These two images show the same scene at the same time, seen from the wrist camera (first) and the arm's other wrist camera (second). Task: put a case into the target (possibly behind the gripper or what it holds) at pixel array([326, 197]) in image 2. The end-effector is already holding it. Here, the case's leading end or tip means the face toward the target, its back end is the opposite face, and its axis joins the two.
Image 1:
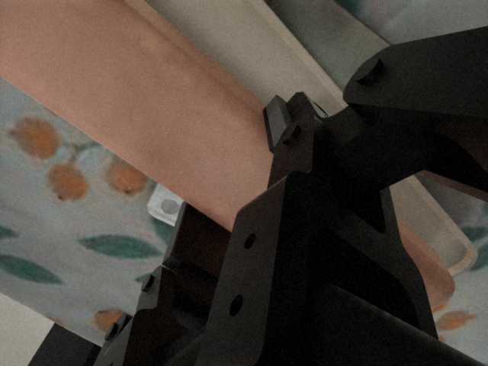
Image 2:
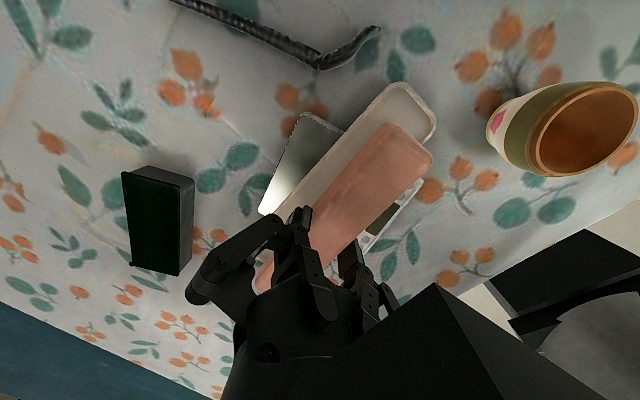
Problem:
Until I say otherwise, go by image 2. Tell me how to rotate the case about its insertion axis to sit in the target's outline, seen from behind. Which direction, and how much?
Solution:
Clockwise, 5 degrees

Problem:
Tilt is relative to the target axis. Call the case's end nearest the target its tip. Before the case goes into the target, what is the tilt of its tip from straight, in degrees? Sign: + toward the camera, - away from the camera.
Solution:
+2°

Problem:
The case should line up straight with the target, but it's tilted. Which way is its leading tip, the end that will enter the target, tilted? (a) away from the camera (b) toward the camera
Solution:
b

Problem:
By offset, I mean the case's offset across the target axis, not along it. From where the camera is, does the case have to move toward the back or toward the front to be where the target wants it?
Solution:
front

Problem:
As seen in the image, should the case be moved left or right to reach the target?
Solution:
Left

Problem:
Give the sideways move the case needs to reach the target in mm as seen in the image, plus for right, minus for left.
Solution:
-1.7 mm

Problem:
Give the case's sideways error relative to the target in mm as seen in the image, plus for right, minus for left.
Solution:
+1.7 mm
